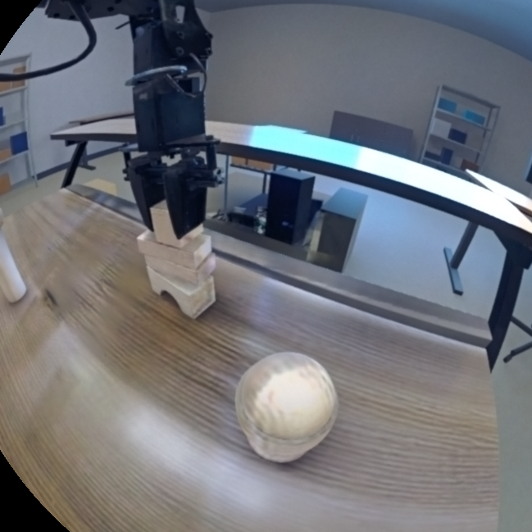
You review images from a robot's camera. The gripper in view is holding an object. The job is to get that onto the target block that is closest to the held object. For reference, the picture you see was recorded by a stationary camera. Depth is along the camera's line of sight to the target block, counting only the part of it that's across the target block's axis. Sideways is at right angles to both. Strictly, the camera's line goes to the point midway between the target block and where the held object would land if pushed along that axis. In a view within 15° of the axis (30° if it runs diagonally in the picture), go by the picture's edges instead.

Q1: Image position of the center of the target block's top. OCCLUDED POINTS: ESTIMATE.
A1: (172, 236)

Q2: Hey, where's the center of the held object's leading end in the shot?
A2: (180, 236)

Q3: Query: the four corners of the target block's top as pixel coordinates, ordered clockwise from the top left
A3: (136, 237), (156, 222), (211, 235), (193, 254)

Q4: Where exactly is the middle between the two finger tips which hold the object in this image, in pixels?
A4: (175, 226)

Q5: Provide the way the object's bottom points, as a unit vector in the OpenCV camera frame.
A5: [-0.05, 0.84, 0.53]

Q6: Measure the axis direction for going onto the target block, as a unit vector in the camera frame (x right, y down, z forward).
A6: [-0.17, 0.83, 0.53]

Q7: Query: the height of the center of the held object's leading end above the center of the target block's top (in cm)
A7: 0.4

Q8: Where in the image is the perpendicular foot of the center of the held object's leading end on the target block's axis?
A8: (172, 232)

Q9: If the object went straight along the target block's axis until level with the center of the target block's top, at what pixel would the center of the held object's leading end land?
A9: (180, 240)

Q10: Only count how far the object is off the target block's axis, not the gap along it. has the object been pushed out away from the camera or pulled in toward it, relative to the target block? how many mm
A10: pulled in toward the camera, 8 mm

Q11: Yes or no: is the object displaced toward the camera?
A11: Yes

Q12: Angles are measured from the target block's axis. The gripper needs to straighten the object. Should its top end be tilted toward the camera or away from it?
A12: toward

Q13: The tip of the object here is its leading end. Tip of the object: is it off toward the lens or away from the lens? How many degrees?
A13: Toward the lens, 4°

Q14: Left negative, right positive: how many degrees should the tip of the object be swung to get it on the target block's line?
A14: -6°

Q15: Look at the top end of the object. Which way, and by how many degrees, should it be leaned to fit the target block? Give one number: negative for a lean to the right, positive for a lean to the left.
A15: -6°

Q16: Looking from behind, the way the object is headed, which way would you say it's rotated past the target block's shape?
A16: Clockwise.
